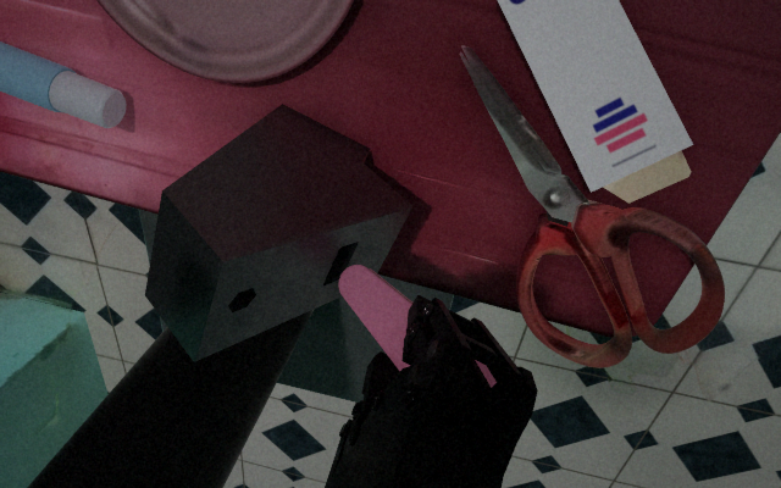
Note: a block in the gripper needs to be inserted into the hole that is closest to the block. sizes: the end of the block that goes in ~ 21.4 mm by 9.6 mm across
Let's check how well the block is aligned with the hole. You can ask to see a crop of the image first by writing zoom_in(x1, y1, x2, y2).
zoom_in(310, 210, 440, 340)
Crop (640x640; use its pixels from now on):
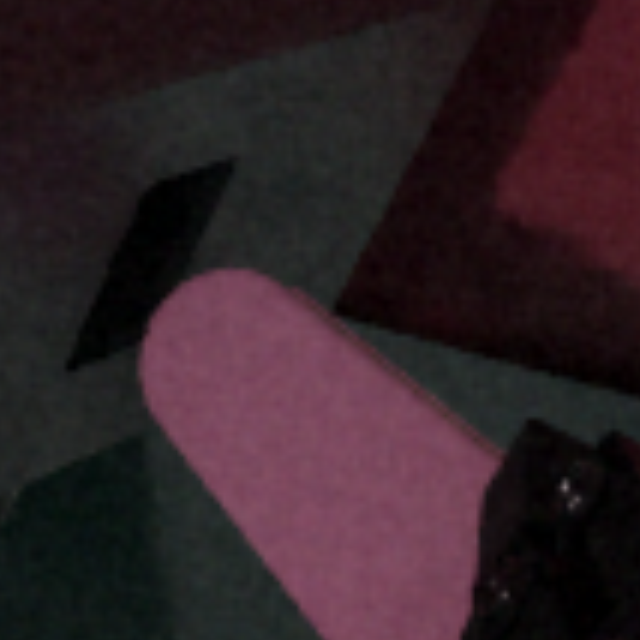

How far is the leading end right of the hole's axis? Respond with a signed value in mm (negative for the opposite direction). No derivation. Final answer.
-0.3

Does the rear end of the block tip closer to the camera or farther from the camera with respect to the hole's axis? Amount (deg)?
closer, 3.6°

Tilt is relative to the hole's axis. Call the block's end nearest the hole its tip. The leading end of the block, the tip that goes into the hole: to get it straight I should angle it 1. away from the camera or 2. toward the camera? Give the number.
2

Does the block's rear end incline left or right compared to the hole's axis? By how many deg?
left, 1.1°

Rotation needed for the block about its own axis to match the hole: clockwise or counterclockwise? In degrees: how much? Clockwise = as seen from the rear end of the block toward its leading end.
counterclockwise, 31.2°

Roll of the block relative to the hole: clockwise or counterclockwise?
clockwise

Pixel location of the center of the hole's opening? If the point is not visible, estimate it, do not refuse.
[150, 265]

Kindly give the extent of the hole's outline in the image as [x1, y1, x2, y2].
[60, 154, 240, 375]

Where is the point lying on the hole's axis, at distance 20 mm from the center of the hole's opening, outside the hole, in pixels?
[291, 408]

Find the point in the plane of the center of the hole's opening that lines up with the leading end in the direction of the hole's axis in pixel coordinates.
[144, 265]
